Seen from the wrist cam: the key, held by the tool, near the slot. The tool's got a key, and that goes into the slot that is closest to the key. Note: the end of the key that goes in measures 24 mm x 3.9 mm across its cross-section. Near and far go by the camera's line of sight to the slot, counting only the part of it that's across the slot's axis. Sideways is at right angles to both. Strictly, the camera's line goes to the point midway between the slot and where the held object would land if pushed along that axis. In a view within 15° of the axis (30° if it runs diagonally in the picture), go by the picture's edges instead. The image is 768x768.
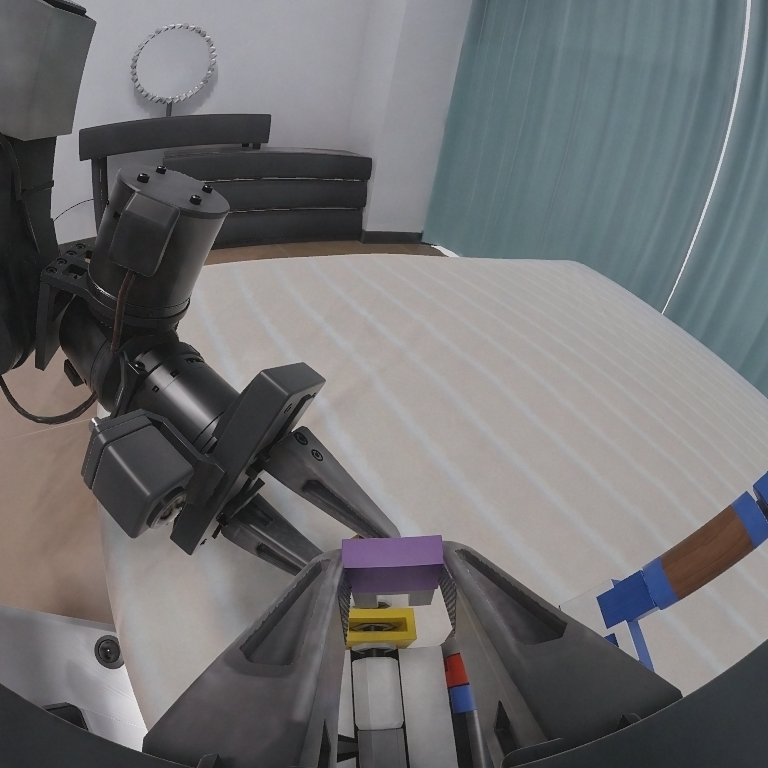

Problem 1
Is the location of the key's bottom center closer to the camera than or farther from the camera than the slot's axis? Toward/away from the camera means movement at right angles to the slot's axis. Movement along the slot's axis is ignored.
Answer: Closer
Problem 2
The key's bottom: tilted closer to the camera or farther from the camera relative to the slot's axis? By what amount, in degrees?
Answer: Farther, 7 degrees
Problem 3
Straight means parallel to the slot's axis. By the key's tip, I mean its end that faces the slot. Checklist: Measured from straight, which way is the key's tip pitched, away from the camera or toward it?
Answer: The tip is pitched 7° away from the camera.
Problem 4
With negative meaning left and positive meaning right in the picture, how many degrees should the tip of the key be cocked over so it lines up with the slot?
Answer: -9°
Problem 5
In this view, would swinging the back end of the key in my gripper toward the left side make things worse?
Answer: Yes
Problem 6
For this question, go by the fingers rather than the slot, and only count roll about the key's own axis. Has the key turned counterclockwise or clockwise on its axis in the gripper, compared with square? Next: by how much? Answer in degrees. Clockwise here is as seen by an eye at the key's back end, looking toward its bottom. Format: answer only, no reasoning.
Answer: Clockwise, 2 degrees
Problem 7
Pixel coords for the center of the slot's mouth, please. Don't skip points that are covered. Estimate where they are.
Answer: (378, 625)
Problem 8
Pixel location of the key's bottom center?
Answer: (393, 604)
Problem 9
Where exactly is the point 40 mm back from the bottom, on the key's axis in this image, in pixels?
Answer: (392, 556)
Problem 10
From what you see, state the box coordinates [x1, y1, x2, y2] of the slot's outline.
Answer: [348, 617, 407, 632]
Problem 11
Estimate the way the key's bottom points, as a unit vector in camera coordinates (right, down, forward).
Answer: [0.02, 0.78, 0.63]
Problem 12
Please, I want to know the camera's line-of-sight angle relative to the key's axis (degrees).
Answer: 17 degrees
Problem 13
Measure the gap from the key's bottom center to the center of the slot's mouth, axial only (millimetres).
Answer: 38.6 mm
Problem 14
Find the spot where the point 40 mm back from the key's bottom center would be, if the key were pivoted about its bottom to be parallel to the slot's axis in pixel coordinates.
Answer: (424, 553)
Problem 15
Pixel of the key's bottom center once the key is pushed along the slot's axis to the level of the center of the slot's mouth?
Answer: (375, 632)
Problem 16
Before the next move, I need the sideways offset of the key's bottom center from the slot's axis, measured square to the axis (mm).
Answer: 3.4 mm
